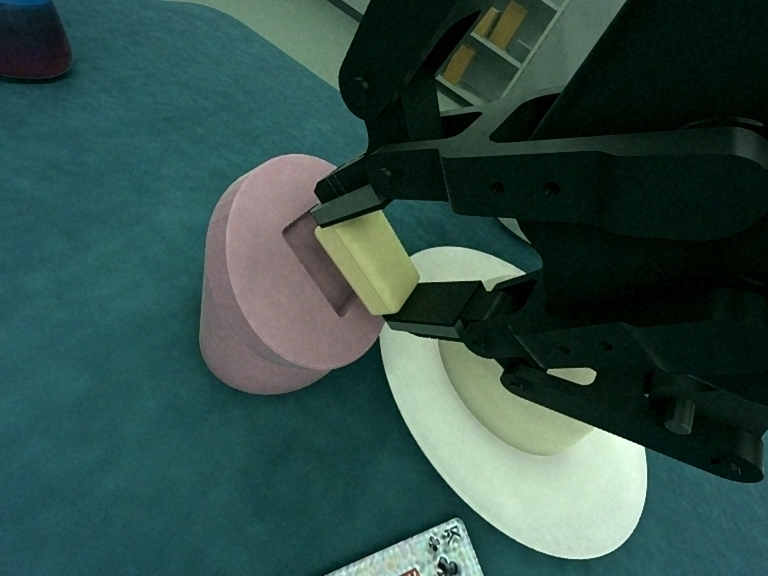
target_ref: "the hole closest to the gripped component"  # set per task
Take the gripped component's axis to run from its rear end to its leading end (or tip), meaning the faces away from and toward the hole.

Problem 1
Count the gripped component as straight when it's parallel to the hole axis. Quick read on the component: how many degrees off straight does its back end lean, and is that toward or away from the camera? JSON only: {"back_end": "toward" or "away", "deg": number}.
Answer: {"back_end": "toward", "deg": 4}
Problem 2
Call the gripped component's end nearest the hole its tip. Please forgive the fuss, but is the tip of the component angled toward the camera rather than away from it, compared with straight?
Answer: No
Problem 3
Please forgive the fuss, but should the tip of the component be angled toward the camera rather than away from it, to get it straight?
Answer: Yes
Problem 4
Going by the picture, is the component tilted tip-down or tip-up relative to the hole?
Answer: tip-down
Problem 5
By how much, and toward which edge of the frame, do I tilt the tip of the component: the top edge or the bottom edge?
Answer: 2° toward the top edge
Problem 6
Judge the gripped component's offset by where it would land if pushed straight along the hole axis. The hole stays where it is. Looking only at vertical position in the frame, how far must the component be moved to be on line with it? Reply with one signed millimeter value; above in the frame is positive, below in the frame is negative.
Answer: +2.3 mm
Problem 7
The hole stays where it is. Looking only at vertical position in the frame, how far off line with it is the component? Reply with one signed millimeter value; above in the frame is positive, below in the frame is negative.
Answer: -2.3 mm
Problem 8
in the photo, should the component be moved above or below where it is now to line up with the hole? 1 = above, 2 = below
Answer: 1
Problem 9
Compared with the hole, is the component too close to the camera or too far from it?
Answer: Too far
